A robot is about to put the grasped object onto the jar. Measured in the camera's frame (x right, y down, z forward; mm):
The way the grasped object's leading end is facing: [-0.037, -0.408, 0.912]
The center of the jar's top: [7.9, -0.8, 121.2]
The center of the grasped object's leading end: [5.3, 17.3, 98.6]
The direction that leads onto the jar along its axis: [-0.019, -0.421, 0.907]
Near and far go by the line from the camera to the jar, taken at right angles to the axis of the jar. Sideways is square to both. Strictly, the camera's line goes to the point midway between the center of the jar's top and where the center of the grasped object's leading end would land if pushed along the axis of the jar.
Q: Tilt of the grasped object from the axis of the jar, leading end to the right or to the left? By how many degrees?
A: left, 1°
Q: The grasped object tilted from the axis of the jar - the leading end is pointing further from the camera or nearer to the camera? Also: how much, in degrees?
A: further, 1°
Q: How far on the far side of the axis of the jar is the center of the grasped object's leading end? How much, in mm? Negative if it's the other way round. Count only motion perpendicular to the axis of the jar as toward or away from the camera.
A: +6.3
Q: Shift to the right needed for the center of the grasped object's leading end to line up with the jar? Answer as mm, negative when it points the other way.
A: +4.2
